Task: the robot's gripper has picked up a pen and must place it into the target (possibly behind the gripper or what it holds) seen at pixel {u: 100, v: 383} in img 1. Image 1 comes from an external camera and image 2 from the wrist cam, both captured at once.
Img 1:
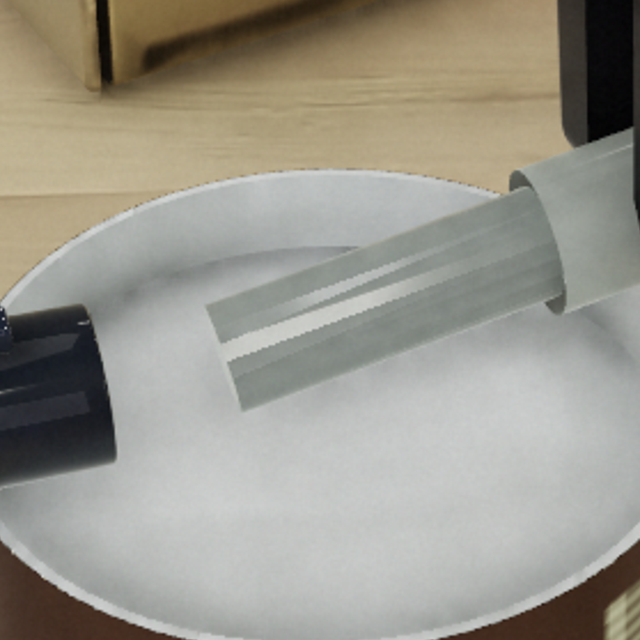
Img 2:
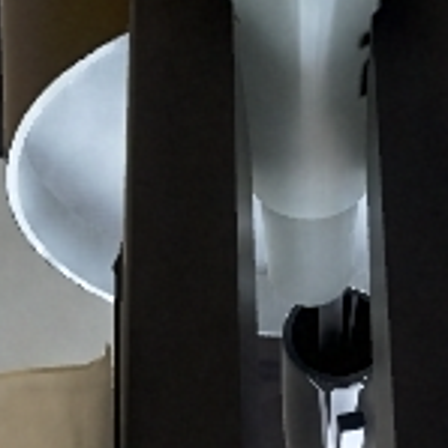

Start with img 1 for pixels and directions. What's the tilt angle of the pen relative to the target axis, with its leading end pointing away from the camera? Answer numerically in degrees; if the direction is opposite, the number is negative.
6

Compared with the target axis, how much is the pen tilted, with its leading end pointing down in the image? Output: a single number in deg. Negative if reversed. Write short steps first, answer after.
Leading end at (222, 360)
30 mm back along its center line: (576, 228)
If it were straight, that would be at (578, 289)
The difference has a component of 58.9 px up in the image
At about 12.7 px/mm, that's 58.9 / 12.7 = 4.6 mm
Its tail end leans asin(4.6 / 30) = 9° that way, so its leading end points down in the image
So: 9

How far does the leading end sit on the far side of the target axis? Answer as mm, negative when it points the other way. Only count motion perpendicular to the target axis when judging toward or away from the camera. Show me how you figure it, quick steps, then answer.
Img 1: leading end at (222, 360), target at (100, 383)
Img 2: leading end at (310, 265), target at (338, 333)
Let g be the gap along the axis, d the offset away from img 1's camera, and s the offset downward in img 1
s ≈ 0.1 mm
In img 1 it looks 9.9 mm out along the axis: 1.0 g - 0.08 d = 9.9
In img 2 it looks -3.4 mm across the axis (right is positive): -0.84 d + 0.54 s = -3.4
Solving: g = 10.2 mm, d = 4.1 mm
So: 4.1
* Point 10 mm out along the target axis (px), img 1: (227, 358)
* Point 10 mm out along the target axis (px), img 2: (341, 287)
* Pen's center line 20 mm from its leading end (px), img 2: (309, 187)
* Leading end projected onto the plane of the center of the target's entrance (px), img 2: (309, 313)
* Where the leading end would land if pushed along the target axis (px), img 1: (97, 385)

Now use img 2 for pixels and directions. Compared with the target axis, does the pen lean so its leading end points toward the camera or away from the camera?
Away
